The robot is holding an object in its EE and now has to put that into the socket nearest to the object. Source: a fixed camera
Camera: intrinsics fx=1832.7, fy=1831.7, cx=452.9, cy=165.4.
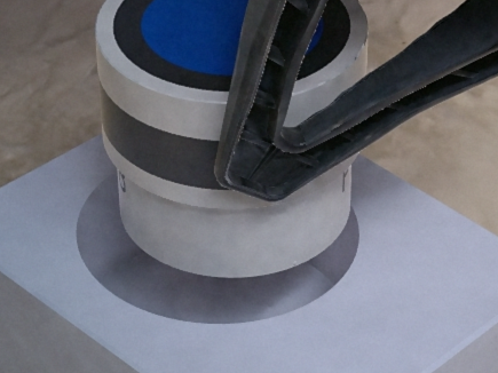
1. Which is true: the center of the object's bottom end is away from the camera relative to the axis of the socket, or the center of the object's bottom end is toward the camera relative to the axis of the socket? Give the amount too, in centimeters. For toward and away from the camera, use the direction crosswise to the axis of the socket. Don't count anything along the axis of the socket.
Away, 0.54 cm
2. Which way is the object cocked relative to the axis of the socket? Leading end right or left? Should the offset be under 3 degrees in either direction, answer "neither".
neither
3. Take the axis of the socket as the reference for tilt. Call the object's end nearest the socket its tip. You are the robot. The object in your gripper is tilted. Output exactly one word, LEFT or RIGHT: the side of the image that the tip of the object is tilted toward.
RIGHT
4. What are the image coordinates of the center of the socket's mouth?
[219, 228]
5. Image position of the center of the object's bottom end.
[235, 204]
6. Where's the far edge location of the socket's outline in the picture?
[221, 144]
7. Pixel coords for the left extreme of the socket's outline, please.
[76, 226]
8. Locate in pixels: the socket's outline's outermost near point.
[216, 324]
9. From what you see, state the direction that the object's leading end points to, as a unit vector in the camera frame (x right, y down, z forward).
[-0.06, 0.79, 0.61]
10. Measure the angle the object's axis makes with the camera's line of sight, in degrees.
51 degrees
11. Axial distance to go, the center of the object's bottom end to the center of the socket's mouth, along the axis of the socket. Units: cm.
0.25 cm
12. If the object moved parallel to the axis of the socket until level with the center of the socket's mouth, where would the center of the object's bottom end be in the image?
[235, 213]
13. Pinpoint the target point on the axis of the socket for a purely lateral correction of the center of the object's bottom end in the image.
[219, 219]
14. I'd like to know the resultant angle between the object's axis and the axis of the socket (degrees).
2 degrees
